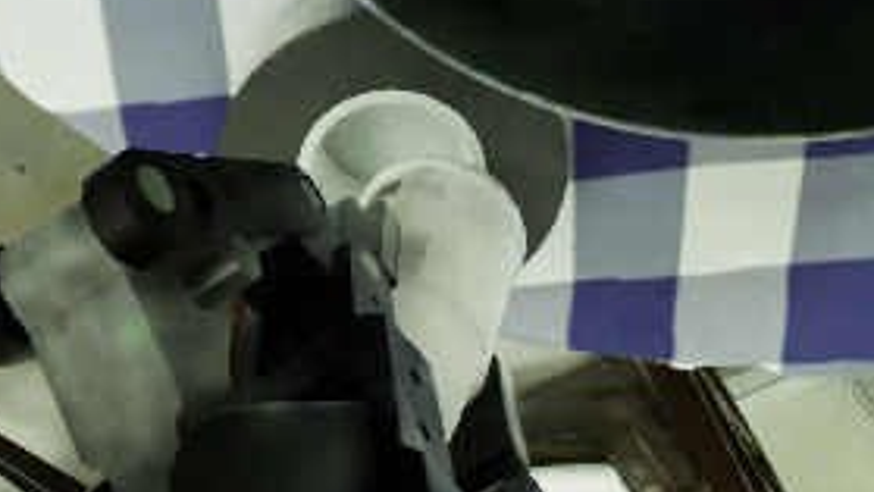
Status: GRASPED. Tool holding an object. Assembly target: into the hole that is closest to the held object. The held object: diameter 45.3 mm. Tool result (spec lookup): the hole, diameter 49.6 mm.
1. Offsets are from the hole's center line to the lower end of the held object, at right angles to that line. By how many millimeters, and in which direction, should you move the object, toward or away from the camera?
2 mm toward the camera

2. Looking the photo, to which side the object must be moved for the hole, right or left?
Left

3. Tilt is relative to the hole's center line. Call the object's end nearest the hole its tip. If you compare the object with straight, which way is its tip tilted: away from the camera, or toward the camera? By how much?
Away from the camera, 6 degrees

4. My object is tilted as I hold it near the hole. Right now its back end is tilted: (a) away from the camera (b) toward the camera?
b

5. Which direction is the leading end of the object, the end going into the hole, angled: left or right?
right
